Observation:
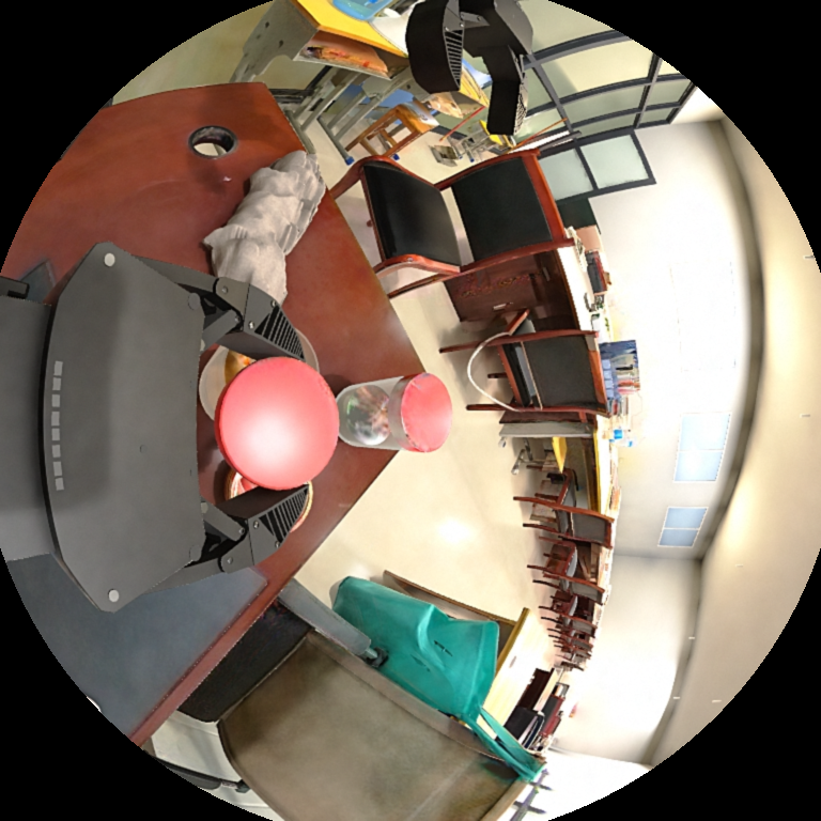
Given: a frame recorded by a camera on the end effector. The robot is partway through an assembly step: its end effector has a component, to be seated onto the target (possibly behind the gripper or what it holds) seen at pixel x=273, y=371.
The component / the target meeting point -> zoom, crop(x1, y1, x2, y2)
crop(70, 250, 390, 570)
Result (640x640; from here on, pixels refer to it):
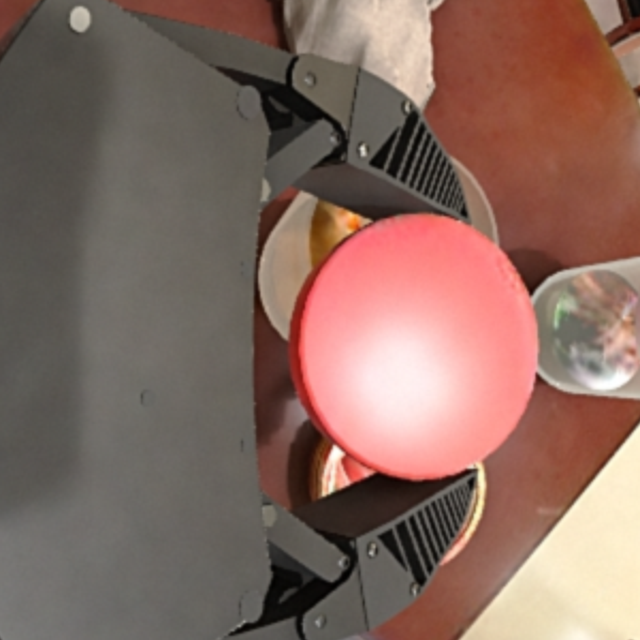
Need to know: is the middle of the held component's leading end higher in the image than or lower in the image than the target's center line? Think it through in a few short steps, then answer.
Leading end at (408, 346), target at (407, 243)
Gap along the axis ≈ 4.6 mm
Pushed straight on, it lands at (403, 346)
Its miss has a component of 99.6 px toward the bottom of the picture
Scale that way ≈ 3.39 px/mm
Offset = 99.6 / 3.39 = 29.4 mm
So: Lower
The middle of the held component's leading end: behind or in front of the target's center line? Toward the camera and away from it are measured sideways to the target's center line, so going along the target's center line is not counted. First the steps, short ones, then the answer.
Leading end at (408, 346), target at (407, 243)
Gap along the axis ≈ 4.6 mm
Pushed straight on, it lands at (403, 346)
Its miss has a component of 24.4 px toward the viewer
Scale that way ≈ 3.08 px/mm
Offset = 24.4 / 3.08 = 7.9 mm
So: In front
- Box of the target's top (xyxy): [304, 139, 498, 351]
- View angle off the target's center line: 22 degrees
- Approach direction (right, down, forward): [-0.72, 0.04, 0.69]
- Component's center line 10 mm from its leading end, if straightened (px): (421, 346)
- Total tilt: 0 degrees
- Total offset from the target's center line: 30.5 mm
